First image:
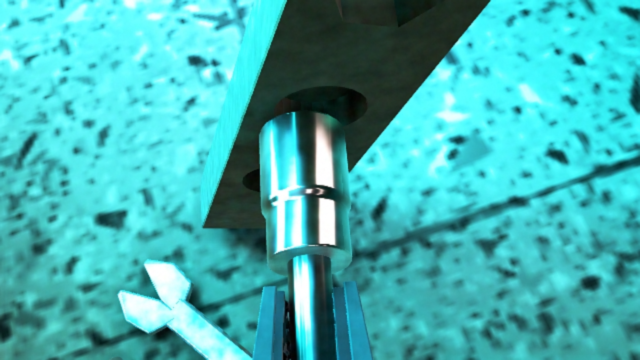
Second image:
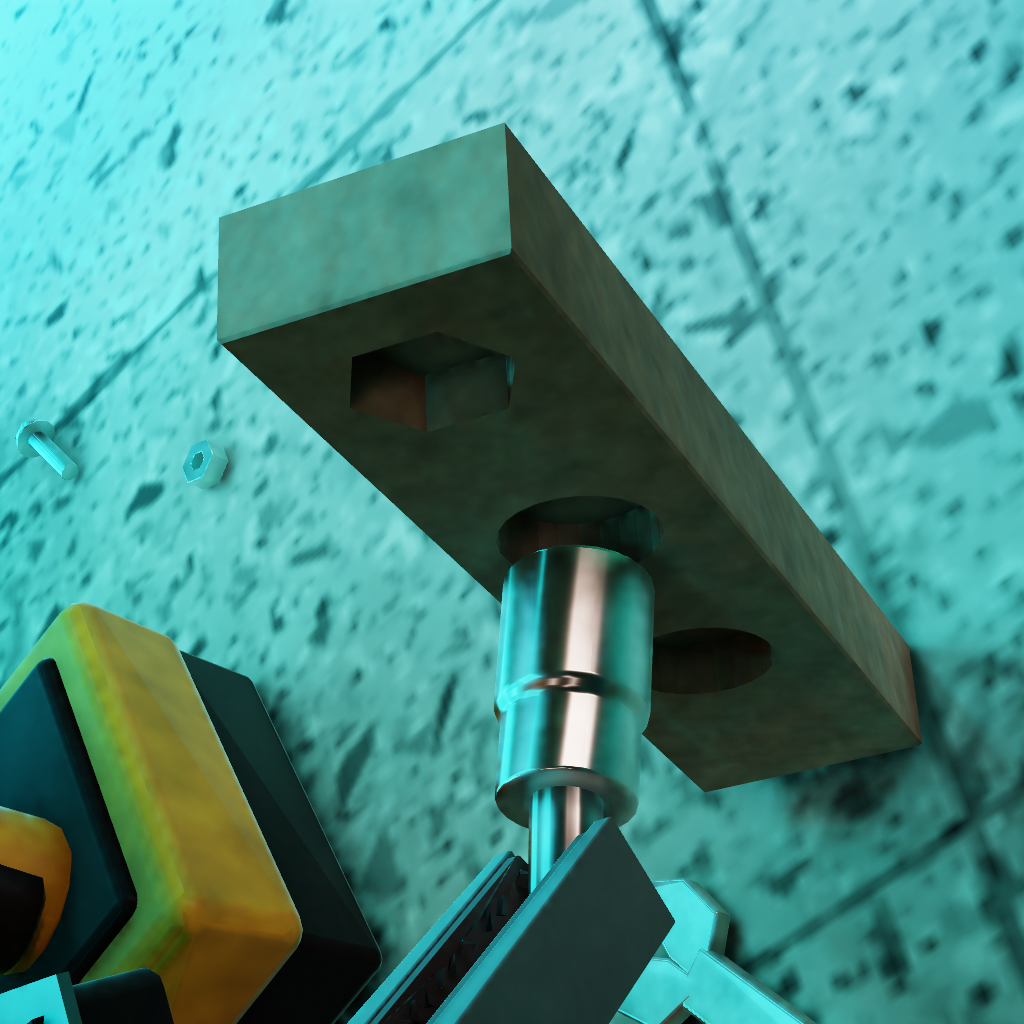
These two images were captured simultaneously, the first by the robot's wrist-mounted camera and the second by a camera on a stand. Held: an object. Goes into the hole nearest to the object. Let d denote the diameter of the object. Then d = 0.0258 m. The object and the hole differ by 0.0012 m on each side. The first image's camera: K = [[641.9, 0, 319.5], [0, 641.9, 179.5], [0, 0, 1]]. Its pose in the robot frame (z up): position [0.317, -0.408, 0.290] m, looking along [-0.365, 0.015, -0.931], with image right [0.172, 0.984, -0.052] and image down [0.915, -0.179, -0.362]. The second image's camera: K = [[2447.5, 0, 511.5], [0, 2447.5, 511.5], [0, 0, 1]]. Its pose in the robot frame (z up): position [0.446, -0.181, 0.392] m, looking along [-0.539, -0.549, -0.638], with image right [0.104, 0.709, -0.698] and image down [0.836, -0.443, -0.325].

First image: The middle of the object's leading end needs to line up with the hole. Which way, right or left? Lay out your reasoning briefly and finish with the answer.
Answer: Leading end at [301, 134], hole at [321, 110]
Gap along the axis ≈ 4.3 mm
Pushed straight in, it lands at [300, 122]
Its miss has a component of 21.4 px left
Scale that way ≈ 3.3 px/mm
Offset = 21.4 / 3.3 = 6.5 mm
Answer: Right

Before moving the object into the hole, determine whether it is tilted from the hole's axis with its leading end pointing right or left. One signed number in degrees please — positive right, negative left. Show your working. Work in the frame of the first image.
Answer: Leading end at [301, 134]
50 mm back along its center line: [311, 290]
If it were straight, that would be at [315, 297]
The difference has a component of 3.3 px left
At about 3.68 px/mm, that's 3.3 / 3.68 = 0.9 mm
Its back end leans asin(0.9 / 50) = 1° that way, so its leading end points right
Answer: +1

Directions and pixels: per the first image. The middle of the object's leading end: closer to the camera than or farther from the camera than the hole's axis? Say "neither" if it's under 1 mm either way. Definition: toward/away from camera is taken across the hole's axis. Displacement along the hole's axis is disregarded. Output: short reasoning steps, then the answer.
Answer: The first image: leading end at [301, 134], hole at [321, 110]
The second image: leading end at [578, 585], hole at [580, 537]
Let g be the gap along the axis, d the offset away from the first image's camera, and s the offset to the right in the first image
s ≈ -6.5 mm
In the first image it looks 6.8 mm out along the axis: 0.89 g + 0.46 d + 0.01 s = 6.8
In the second image it looks -0.7 mm across the axis (right is positive): 0.64 d + 0.77 s = -0.7
Solving: g = 4.2 mm, d = 6.7 mm
Answer: Farther

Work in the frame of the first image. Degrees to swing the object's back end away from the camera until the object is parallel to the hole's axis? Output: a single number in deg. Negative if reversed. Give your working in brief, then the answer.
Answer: If it were straight, the object would be seen about 64° from end-on
It's seen about 57° from end-on
Its back end leans 64 - 57 = 7° closer to the camera, so its leading end points farther from the camera
Answer: +7
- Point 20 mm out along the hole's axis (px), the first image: [327, 171]
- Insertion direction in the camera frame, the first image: [-0.09, -0.93, 0.37]
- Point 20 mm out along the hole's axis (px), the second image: [587, 643]
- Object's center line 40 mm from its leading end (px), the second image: [567, 792]
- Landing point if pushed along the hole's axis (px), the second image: [577, 563]
